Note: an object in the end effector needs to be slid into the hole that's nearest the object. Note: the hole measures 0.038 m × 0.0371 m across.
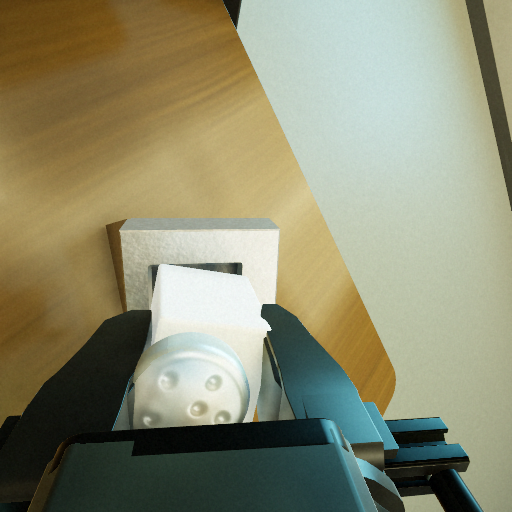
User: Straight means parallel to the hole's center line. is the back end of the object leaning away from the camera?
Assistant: no
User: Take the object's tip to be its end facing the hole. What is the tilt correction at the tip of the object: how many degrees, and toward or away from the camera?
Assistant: 9° toward the camera
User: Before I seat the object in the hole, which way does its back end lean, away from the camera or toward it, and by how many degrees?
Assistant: Toward the camera, by 9 degrees.
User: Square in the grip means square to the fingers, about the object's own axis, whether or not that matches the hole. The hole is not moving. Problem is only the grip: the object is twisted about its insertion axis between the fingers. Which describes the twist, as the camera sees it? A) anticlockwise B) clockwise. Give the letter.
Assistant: B
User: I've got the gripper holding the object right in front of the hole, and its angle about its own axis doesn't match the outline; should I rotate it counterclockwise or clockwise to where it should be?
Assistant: Rotate it 11° counterclockwise.
